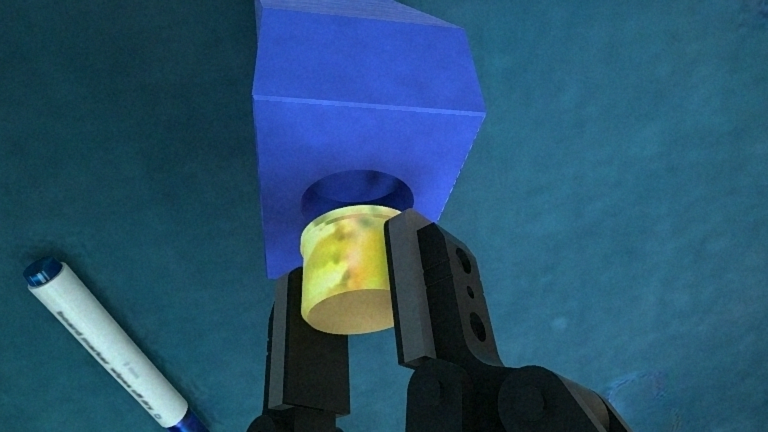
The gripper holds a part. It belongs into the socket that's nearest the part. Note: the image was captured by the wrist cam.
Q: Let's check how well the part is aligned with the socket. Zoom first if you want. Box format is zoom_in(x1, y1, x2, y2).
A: zoom_in(200, 110, 450, 360)
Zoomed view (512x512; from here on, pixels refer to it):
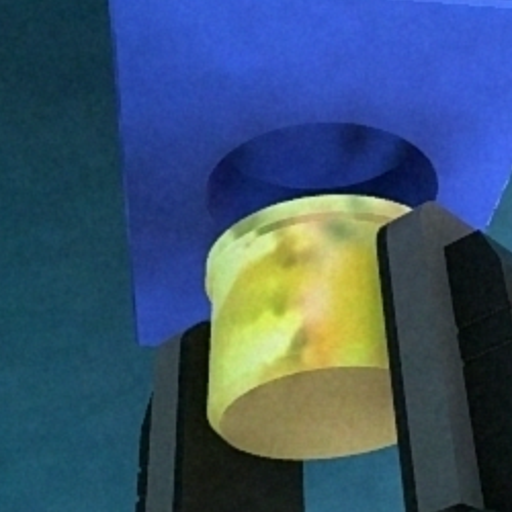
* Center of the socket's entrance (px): (322, 196)
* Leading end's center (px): (327, 262)
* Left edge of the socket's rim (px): (204, 201)
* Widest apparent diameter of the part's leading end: 239 px
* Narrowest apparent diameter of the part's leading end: 127 px
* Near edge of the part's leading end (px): (324, 191)
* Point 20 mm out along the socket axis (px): (327, 314)
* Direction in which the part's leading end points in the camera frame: [-0.08, -0.82, 0.56]
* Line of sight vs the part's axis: 58.1°
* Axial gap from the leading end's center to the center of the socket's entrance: 14 mm
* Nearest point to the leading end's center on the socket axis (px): (325, 276)
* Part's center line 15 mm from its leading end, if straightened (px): (331, 361)
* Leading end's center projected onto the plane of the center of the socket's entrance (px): (323, 182)
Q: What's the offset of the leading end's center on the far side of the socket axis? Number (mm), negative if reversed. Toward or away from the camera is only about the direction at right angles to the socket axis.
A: -4
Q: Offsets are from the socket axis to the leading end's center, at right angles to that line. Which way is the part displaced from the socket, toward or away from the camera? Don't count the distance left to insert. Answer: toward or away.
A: toward
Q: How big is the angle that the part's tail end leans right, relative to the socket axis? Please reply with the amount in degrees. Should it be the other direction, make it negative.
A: +0.7
